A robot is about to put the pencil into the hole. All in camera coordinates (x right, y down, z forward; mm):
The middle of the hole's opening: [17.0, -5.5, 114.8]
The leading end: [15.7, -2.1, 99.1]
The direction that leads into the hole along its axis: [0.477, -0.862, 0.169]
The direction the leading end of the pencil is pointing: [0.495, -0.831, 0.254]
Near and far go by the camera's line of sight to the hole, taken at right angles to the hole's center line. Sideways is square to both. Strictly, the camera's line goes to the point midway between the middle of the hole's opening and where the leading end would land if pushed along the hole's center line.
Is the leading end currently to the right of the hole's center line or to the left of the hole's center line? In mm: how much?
Right, 2.2 mm
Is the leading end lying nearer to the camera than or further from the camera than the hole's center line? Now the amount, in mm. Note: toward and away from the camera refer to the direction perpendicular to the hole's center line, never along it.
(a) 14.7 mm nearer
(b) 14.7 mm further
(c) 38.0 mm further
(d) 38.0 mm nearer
a
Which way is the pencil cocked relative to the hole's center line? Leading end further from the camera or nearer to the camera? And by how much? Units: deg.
Further, 5°
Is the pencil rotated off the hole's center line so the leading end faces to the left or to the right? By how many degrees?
Right, 1°
